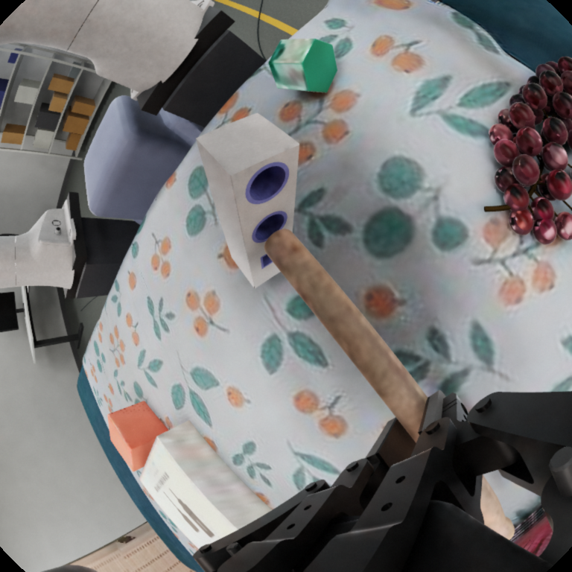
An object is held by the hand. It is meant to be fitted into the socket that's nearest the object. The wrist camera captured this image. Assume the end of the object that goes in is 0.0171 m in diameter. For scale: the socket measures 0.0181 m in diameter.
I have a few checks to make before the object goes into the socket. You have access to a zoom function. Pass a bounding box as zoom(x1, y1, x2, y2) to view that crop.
zoom(220, 170, 380, 330)
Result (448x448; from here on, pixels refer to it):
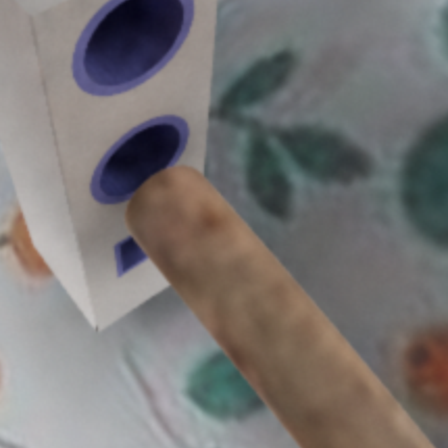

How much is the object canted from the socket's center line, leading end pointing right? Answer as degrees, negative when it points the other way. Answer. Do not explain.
0

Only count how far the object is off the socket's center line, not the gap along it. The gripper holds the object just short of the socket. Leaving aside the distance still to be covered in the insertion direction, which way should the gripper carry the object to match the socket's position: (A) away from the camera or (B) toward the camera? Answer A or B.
B

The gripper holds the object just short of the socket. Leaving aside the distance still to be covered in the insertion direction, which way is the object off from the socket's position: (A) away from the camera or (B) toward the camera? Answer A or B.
A
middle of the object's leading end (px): (152, 187)
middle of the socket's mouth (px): (140, 161)
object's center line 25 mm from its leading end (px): (235, 286)
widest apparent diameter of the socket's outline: 97 px
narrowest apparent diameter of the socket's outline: 47 px
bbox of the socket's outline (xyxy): [99, 123, 180, 196]
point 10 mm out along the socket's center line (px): (172, 197)
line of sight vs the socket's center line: 61°
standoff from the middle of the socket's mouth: 5 mm
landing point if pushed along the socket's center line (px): (137, 170)
